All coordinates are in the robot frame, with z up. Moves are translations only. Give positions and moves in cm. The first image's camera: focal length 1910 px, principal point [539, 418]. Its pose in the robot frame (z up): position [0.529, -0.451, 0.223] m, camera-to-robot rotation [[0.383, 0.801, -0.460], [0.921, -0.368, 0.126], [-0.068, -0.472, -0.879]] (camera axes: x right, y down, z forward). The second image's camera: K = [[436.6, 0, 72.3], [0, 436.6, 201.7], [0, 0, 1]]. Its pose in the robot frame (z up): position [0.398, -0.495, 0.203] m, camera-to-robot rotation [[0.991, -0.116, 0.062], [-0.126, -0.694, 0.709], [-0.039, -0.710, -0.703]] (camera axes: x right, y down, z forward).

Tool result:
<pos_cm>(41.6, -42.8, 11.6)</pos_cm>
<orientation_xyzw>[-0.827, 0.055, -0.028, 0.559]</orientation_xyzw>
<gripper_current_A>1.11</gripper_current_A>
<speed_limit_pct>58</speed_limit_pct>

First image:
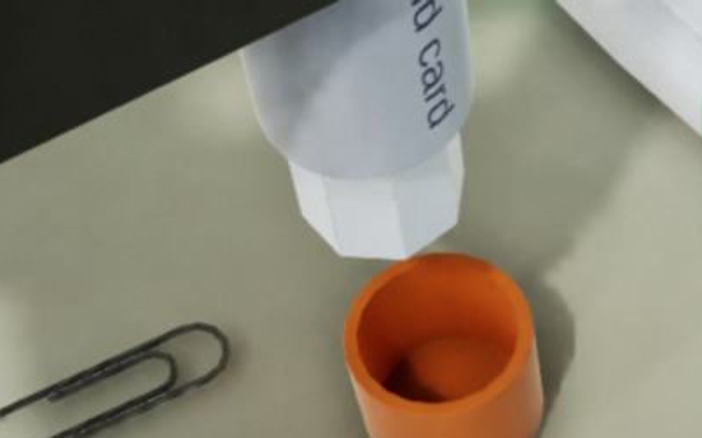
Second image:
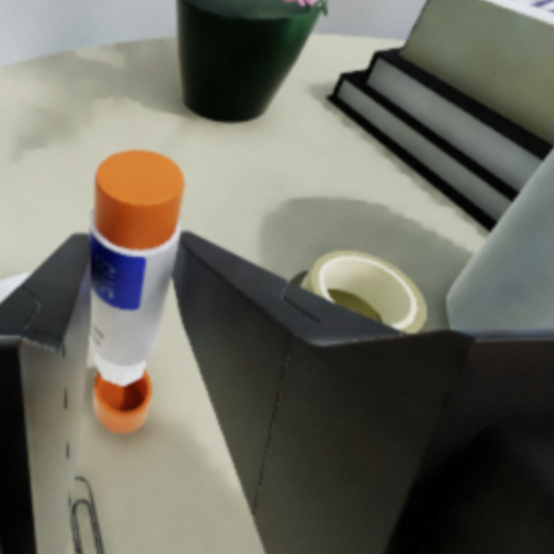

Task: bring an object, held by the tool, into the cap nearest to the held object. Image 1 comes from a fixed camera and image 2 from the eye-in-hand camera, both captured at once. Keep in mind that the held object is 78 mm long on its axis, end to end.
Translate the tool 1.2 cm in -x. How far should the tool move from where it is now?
(-1.2, 0.0, 0.0)
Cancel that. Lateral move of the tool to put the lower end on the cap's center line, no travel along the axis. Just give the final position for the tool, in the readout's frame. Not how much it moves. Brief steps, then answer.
Now at (41.6, -42.8, 11.6)
Move by (0.2, 0.2, 0.0)
x: 41.6 + 0.2 = 41.8
y: -42.8 + 0.2 = -42.6
z: 11.6 + 0.0 = 11.6
=> (41.8, -42.6, 11.6)
